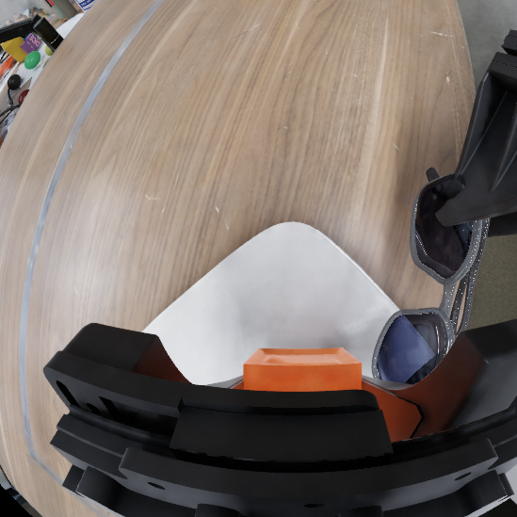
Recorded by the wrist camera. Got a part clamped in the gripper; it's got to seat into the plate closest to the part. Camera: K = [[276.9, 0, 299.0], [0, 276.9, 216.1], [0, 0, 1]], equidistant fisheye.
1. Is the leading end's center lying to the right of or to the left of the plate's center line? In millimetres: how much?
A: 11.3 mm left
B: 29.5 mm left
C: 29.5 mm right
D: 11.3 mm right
D
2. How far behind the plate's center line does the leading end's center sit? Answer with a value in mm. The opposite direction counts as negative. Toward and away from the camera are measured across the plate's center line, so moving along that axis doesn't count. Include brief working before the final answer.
Leading end at (300, 388), plate at (280, 396)
Gap along the axis ≈ 20.9 mm
Pushed straight in, it lands at (302, 377)
Its miss has a component of 23.5 px toward the viewer
Scale that way ≈ 1.23 px/mm
Offset = 23.5 / 1.23 = 19.1 mm
Answer: -19.1
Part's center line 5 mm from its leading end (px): (300, 390)
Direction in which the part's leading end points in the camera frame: [-0.02, 0.32, 0.95]
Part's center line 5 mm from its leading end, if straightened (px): (300, 390)
